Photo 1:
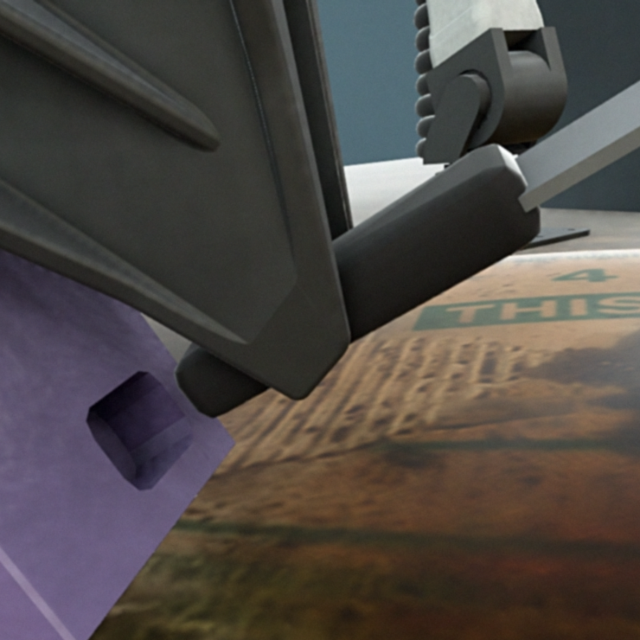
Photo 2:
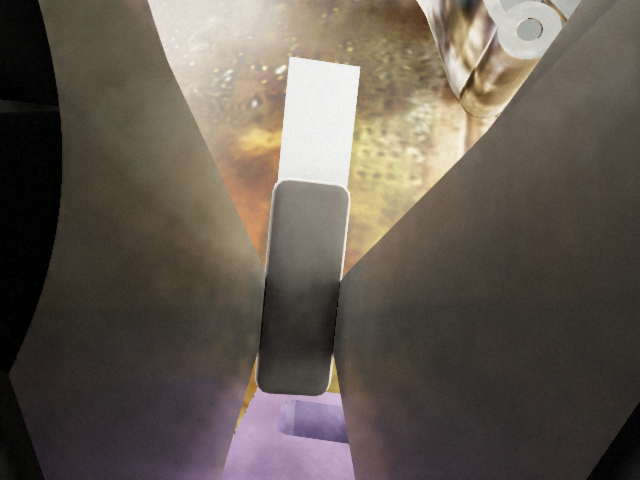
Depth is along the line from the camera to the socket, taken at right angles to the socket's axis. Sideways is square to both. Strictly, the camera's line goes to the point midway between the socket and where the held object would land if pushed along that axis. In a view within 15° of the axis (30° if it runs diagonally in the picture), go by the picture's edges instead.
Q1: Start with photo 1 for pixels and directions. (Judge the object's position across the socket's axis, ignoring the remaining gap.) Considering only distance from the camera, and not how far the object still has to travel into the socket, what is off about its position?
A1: It is too far from the camera
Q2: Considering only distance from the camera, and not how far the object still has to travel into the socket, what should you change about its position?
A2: Move it closer to the camera
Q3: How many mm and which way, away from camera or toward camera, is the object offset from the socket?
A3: 8.8 mm away from the camera.
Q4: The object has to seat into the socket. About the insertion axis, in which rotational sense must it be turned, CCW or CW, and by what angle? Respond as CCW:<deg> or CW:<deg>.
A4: CW:10
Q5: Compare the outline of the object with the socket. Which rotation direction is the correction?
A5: Clockwise
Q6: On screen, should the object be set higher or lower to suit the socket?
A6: lower
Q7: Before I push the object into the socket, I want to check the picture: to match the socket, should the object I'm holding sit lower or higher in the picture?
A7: lower
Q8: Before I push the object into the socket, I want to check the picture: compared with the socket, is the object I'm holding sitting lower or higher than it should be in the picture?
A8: higher
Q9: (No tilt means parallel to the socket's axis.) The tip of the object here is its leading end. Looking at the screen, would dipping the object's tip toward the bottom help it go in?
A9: Yes
